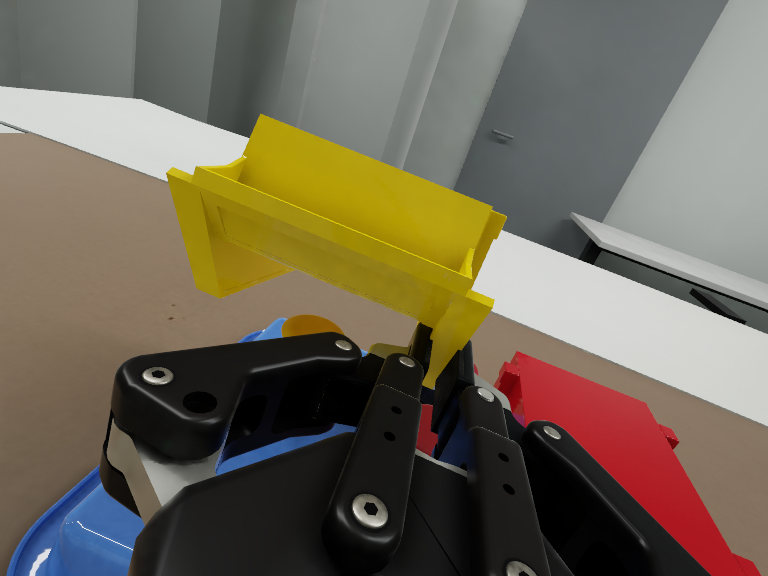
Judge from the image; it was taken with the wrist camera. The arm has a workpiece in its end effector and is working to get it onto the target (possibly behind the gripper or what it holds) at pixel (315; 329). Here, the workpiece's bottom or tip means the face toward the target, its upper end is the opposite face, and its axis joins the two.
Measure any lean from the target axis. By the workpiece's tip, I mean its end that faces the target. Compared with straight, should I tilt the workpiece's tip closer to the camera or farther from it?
Farther from the camera.
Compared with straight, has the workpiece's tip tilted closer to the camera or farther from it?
Closer to the camera.
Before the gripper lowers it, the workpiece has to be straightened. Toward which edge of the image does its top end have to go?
Left
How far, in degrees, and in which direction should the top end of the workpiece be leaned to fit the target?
4° to the left
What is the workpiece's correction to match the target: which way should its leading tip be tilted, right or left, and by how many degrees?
Right, 4 degrees
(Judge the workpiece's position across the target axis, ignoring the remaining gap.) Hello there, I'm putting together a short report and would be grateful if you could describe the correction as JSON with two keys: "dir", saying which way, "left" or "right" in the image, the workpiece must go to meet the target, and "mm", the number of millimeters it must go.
{"dir": "left", "mm": 14.0}
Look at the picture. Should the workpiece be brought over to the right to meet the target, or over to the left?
left
